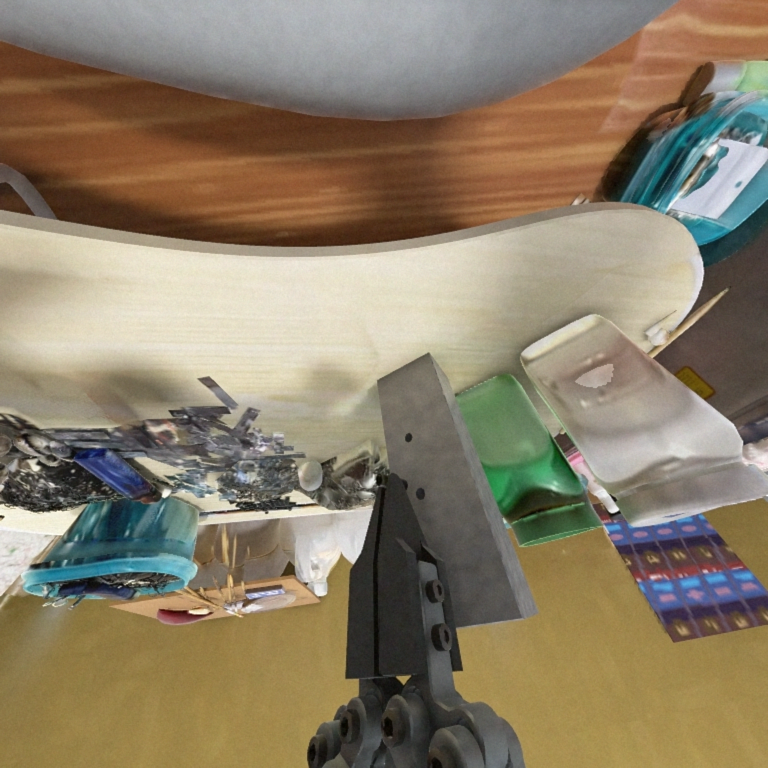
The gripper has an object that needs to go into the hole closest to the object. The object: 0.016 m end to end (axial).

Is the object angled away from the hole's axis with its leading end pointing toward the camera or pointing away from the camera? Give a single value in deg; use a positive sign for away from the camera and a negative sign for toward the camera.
-7

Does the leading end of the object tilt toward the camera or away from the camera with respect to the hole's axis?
Toward

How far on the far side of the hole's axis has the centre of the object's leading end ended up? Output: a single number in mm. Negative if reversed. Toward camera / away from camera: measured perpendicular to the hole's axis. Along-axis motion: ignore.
-0.1

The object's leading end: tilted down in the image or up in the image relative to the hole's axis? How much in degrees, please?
10° up

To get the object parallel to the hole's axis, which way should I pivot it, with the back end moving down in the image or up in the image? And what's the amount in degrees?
10° up
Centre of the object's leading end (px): [404, 485]
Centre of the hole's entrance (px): [420, 493]
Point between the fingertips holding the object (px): [390, 471]
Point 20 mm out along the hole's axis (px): [400, 483]
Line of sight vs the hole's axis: 29°
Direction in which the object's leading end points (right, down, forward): [0.69, 0.38, 0.62]
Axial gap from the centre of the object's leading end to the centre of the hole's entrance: 16.6 mm
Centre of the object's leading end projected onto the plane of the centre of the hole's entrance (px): [420, 493]
